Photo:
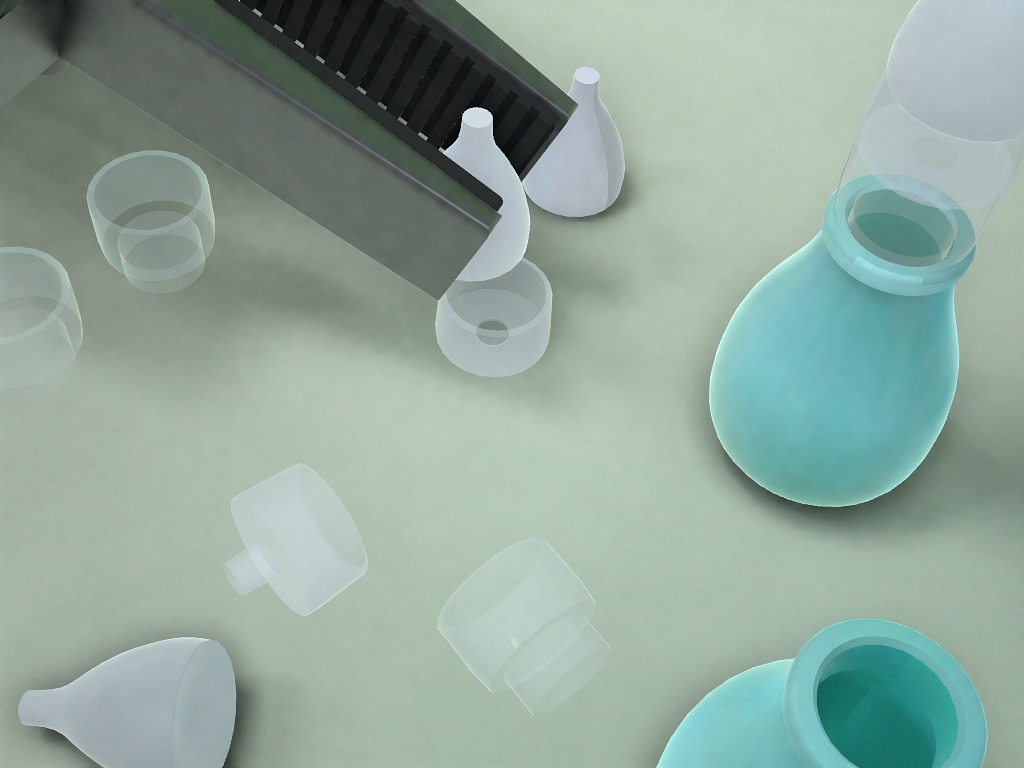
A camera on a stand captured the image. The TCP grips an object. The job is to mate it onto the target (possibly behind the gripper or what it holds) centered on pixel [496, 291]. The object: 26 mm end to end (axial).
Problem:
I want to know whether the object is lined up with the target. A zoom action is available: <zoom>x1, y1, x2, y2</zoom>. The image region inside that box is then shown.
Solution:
<zoom>290, 130, 640, 480</zoom>
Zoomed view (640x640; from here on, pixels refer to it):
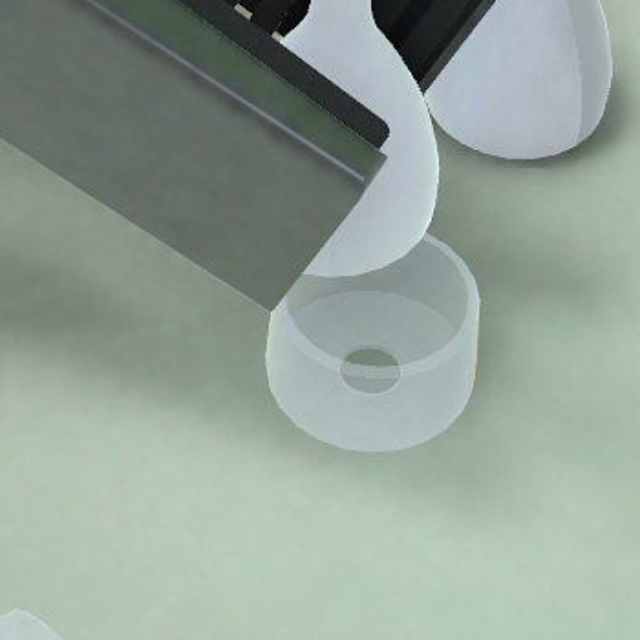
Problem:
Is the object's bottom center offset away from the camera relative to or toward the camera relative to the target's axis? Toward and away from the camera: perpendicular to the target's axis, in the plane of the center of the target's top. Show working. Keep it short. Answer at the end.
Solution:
Bottom at (327, 198), target at (377, 295)
Gap along the axis ≈ 6.9 mm
Pushed straight on, it lands at (324, 248)
Its miss has a component of 42.4 px away from the camera
Scale that way ≈ 8.1 px/mm
Offset = 42.4 / 8.1 = 5.2 mm
Answer: Away
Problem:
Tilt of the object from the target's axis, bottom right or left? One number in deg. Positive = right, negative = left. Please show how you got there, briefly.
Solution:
Bottom at (327, 198)
20 mm back along its center line: (339, 33)
If it were straight, that would be at (337, 35)
The difference has a component of 1.6 px right
At about 11.87 px/mm, that's 1.6 / 11.87 = 0.1 mm
Its tail end leans asin(0.1 / 20) = 0° that way
Answer: 0
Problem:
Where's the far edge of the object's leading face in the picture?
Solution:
(333, 122)
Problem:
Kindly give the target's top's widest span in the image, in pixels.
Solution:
208 px
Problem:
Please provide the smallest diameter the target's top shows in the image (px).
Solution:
157 px
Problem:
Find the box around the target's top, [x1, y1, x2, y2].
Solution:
[273, 218, 480, 376]
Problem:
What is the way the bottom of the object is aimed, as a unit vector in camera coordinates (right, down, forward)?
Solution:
[-0.08, 0.60, 0.79]
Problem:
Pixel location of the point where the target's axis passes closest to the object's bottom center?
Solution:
(381, 245)
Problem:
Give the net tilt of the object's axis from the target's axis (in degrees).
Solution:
1°
